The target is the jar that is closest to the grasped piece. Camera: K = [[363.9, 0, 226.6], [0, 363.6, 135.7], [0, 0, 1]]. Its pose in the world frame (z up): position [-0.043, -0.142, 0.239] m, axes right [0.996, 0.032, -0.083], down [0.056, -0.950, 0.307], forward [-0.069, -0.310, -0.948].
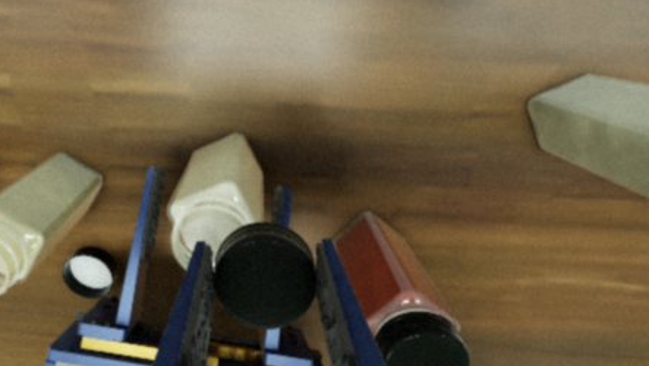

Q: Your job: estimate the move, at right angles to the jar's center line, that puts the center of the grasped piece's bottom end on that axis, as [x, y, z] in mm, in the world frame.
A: [-24.1, -0.2, 0.0]
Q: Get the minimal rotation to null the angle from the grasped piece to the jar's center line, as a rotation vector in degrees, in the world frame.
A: [7, 0, 0]
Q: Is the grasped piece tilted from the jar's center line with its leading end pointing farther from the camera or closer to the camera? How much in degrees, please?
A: farther, 6.7°
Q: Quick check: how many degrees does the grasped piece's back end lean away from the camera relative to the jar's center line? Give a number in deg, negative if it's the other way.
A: -6.7
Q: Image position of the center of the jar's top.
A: (210, 248)
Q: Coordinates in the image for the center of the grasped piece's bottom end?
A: (264, 267)
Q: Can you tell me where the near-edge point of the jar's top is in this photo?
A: (212, 213)
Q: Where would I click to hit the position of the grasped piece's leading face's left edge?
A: (215, 261)
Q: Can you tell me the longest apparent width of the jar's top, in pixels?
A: 79 px
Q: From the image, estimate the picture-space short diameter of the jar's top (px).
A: 67 px
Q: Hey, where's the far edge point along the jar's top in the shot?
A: (207, 281)
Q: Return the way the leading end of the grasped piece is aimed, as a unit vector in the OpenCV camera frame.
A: [0.08, -0.19, 0.98]
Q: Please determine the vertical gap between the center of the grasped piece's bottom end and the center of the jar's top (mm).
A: 10.5 mm
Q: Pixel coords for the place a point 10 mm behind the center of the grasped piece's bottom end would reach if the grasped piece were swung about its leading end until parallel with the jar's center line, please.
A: (264, 284)
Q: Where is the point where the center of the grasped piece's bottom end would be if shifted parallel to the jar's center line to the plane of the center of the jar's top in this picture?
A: (263, 252)
